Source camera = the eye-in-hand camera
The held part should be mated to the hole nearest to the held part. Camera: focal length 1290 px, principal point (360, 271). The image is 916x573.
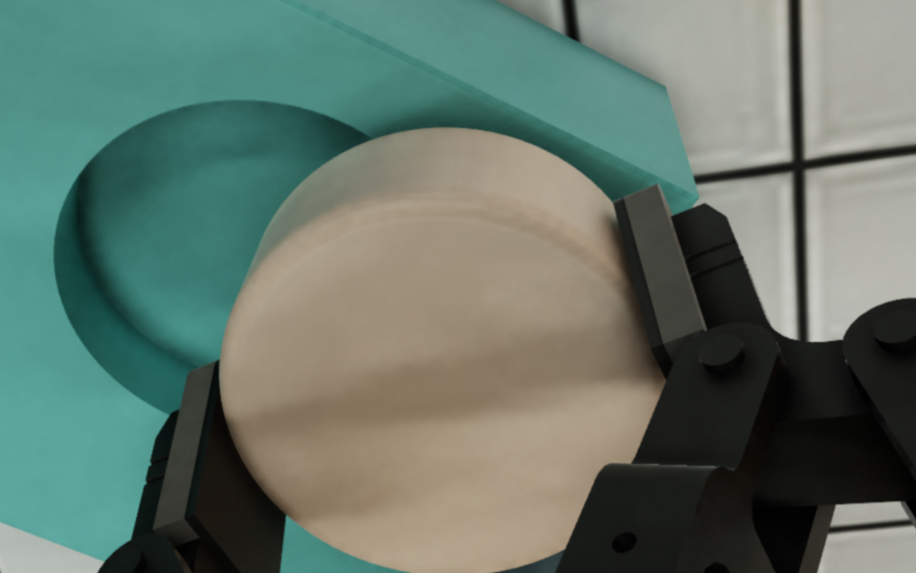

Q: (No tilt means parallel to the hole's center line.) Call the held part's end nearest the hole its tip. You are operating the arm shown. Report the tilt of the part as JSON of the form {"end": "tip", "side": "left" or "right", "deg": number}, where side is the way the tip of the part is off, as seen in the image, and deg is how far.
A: {"end": "tip", "side": "right", "deg": 4}
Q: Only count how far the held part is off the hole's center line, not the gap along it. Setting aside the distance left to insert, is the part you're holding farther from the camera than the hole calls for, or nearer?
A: Nearer
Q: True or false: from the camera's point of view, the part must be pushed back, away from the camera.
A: True
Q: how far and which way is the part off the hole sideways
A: 31.4 mm right
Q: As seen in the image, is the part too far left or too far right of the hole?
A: Too far right
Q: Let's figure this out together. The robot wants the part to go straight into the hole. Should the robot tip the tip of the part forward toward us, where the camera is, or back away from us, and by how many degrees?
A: Forward toward us, 7 degrees.
